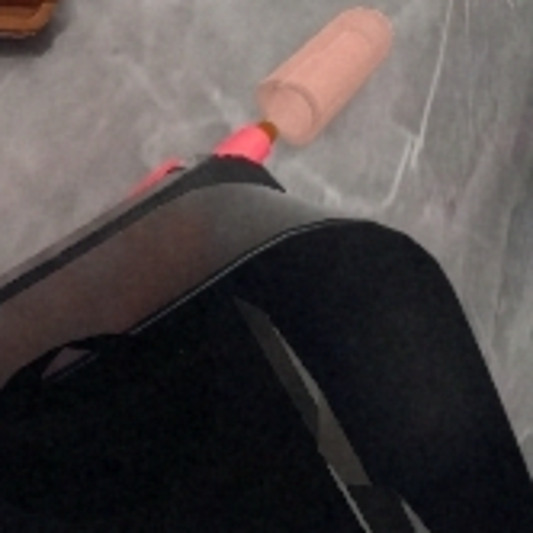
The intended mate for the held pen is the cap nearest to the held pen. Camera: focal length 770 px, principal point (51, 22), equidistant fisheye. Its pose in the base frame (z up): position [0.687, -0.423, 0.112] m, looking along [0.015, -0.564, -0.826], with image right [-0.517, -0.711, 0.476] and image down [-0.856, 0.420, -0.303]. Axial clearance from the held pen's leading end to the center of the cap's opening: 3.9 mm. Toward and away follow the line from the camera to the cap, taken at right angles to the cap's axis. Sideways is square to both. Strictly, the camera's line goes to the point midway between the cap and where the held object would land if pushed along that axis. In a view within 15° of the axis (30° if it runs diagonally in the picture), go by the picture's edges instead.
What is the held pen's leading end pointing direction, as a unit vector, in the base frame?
[-0.01, -1.00, -0.07]
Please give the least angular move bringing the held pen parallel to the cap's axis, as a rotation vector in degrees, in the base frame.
[-4, 0, 1]
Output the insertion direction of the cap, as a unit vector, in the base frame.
[0.00, -1.00, 0.01]
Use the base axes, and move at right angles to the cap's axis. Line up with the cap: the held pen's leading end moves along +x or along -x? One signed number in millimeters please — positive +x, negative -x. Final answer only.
+0.6
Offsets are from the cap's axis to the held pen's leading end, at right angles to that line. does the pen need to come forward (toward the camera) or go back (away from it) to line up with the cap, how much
forward, 1.6 mm
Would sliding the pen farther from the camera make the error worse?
Yes
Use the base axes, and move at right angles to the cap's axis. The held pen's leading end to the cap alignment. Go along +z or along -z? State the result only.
+z
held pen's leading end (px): (274, 125)
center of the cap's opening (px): (288, 111)
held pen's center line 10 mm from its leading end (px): (249, 150)
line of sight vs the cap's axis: 45.8°
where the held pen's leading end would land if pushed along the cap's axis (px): (285, 115)
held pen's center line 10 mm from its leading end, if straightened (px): (246, 151)
